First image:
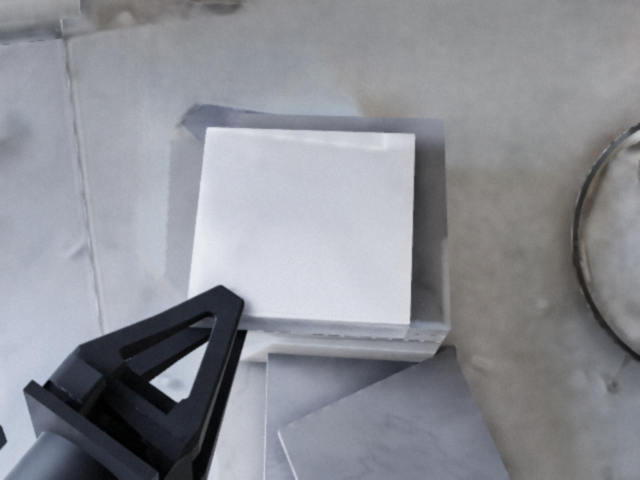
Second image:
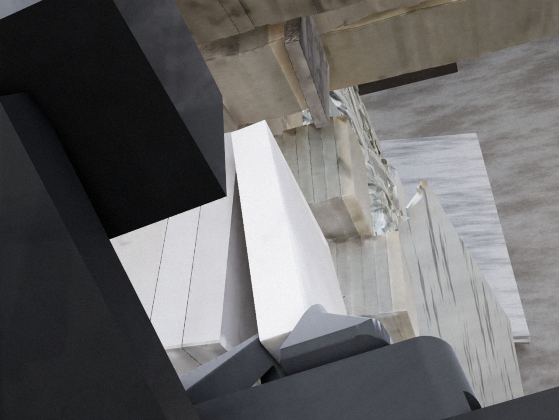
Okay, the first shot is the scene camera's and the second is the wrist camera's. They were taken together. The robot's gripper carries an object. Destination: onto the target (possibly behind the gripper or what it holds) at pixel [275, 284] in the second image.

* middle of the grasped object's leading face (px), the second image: (287, 283)
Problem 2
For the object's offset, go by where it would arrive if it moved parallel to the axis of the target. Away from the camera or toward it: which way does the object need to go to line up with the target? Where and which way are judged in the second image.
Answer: away
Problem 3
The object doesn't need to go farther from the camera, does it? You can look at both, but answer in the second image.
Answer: Yes, it does.
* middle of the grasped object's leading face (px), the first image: (302, 235)
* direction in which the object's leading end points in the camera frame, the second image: [-0.93, 0.33, 0.16]
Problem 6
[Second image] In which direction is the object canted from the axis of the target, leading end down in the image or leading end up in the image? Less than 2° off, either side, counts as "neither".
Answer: down
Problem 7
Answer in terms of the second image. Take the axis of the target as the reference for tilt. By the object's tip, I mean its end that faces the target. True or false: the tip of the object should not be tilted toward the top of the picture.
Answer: False
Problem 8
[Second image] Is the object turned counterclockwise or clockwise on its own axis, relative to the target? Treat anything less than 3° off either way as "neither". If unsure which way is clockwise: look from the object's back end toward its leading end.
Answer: neither
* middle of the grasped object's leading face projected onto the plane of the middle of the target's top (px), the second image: (258, 287)
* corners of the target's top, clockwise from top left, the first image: (238, 111), (450, 118), (450, 330), (231, 324)
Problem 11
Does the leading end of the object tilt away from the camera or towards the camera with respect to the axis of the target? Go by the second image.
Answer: towards
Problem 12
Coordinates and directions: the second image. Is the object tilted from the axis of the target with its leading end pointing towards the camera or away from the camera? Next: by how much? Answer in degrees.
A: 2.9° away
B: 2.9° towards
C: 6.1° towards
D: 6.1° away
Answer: C
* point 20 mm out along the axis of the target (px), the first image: (345, 208)
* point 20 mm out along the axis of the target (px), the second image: (316, 277)
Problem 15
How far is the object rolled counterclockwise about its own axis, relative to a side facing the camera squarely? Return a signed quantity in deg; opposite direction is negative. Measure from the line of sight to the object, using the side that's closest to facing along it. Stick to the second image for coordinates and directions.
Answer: -33.4
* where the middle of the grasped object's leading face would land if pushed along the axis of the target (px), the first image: (301, 242)
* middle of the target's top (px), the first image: (343, 219)
